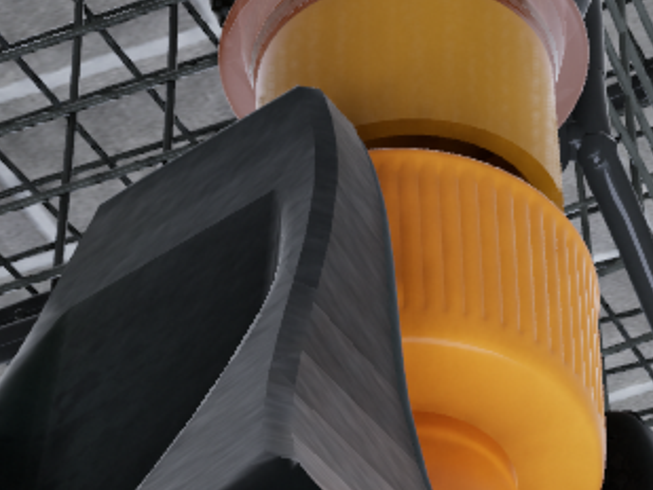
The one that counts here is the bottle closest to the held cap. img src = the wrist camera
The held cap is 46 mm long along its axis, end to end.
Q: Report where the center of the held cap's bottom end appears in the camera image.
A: (395, 307)
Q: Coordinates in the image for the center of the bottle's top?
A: (411, 226)
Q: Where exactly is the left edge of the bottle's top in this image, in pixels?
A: (255, 232)
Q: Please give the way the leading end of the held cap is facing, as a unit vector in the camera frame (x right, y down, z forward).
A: [-0.10, -0.68, 0.73]
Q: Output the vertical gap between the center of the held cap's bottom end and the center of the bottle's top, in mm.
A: 10.3 mm
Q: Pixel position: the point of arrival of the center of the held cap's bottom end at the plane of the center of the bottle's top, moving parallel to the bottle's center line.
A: (391, 208)
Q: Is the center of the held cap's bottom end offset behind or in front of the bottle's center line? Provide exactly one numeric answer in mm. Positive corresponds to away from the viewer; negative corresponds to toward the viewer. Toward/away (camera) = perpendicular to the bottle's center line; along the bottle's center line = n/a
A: -2.3
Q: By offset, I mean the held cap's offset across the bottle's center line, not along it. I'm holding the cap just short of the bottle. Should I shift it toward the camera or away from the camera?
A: I should shift it away from the camera.
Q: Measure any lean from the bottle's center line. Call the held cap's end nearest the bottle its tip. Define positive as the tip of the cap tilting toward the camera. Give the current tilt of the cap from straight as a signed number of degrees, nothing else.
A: -9
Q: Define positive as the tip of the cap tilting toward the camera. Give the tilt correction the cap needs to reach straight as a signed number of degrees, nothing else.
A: 9
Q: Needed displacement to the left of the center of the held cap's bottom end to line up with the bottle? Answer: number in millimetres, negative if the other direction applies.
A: -1.6
